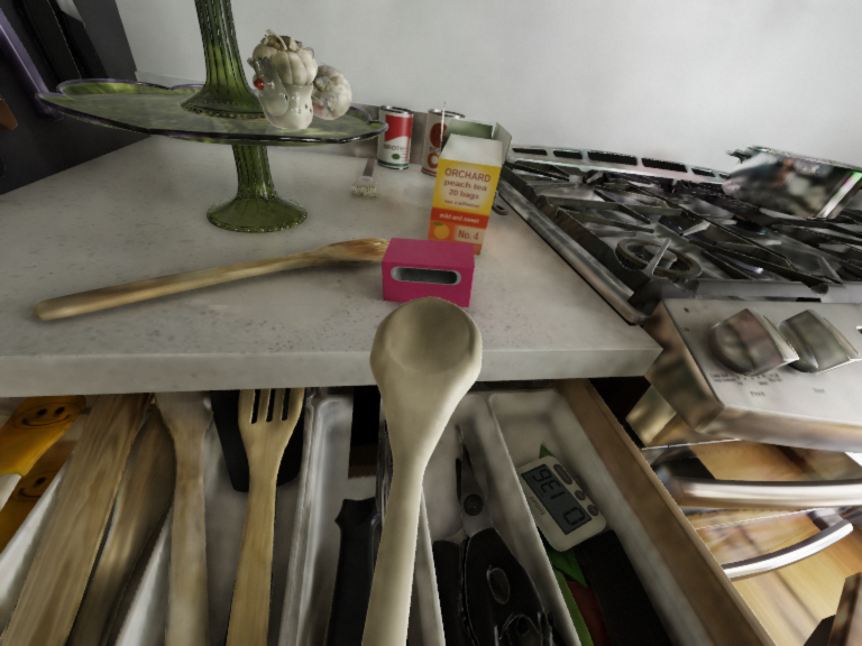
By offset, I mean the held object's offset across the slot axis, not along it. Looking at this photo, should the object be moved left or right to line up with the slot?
It should be moved left.
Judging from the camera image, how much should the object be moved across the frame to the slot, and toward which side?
8 mm toward the left
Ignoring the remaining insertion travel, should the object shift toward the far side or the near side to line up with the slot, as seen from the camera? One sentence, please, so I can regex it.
It should shift toward the far side.
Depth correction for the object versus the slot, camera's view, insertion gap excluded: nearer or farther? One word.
farther
